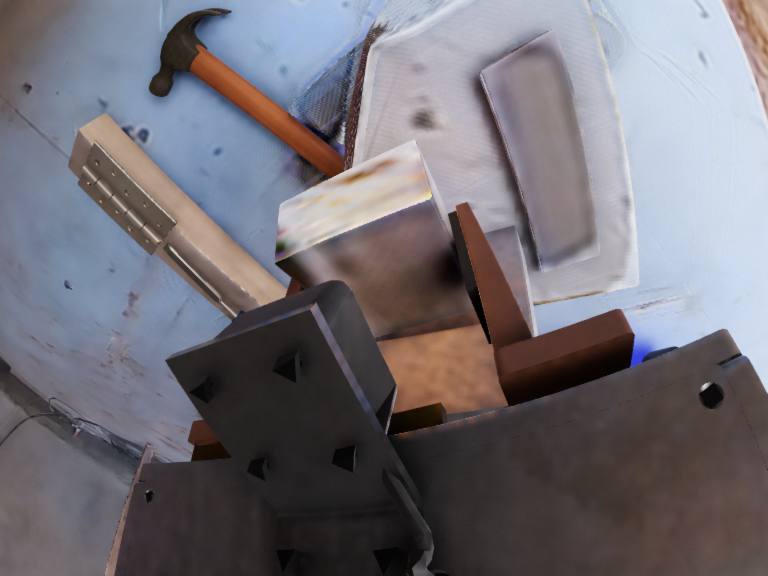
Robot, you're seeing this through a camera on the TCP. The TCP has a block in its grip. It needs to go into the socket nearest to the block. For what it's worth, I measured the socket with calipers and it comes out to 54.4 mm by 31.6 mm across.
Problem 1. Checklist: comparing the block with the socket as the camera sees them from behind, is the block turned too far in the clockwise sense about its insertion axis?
No

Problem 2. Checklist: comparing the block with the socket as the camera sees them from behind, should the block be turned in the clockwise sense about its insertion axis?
Yes

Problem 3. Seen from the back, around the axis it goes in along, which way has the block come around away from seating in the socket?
Counterclockwise

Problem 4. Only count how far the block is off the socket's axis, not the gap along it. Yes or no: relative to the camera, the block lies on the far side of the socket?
Yes

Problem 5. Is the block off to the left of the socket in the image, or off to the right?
It's off to the left.

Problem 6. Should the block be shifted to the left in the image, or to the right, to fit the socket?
It should be shifted to the right.

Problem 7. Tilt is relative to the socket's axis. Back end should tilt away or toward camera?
away

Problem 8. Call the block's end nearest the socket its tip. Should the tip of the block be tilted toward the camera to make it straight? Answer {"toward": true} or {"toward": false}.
{"toward": true}
